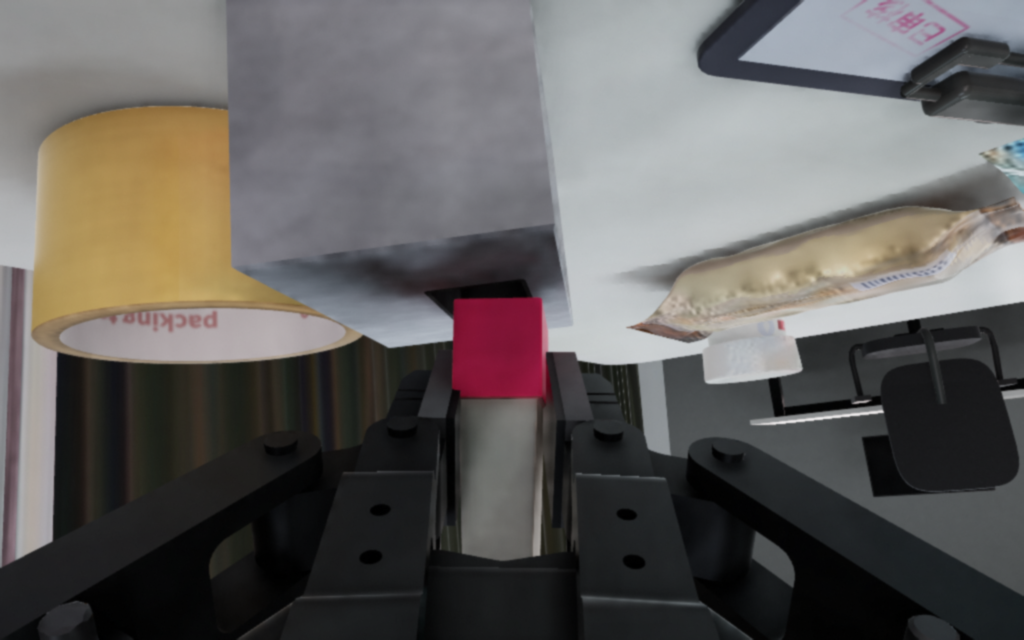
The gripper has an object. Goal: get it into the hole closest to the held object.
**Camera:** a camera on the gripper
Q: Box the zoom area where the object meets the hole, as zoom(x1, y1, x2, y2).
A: zoom(240, 130, 750, 640)
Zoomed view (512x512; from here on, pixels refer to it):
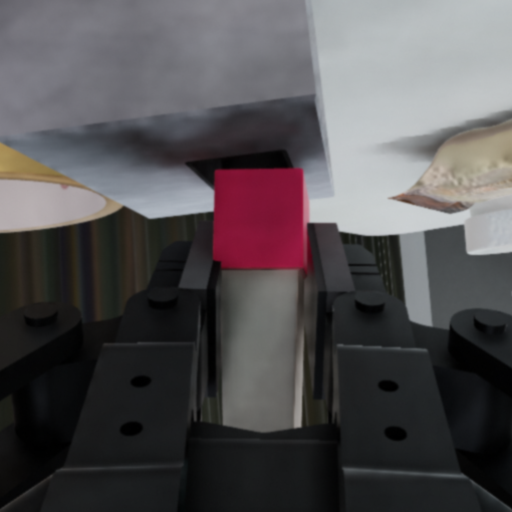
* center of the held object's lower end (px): [267, 187]
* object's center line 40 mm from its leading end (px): [266, 375]
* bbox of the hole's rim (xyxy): [190, 152, 298, 196]
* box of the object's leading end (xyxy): [213, 167, 309, 203]
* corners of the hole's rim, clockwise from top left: [190, 163], [282, 152], [298, 188], [225, 196]
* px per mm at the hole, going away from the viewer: 0.9
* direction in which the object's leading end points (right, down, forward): [0.00, -0.98, 0.20]
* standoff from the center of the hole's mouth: 5.7 mm
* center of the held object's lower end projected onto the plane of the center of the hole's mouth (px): [264, 162]
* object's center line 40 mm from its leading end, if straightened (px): [285, 374]
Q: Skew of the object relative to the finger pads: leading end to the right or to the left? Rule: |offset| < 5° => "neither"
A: neither
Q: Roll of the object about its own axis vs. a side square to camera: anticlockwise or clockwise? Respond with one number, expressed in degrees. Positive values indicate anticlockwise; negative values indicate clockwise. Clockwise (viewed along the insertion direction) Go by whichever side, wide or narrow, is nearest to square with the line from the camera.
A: +5
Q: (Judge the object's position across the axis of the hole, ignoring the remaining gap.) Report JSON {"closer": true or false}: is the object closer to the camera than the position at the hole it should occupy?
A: {"closer": true}
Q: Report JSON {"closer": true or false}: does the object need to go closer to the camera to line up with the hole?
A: {"closer": false}
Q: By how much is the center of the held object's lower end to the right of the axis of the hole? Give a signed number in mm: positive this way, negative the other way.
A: +3.7
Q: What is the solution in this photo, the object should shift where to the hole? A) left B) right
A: A
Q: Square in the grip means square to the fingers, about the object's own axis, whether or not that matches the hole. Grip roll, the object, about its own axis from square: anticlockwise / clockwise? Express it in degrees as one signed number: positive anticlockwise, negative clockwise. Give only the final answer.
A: +5
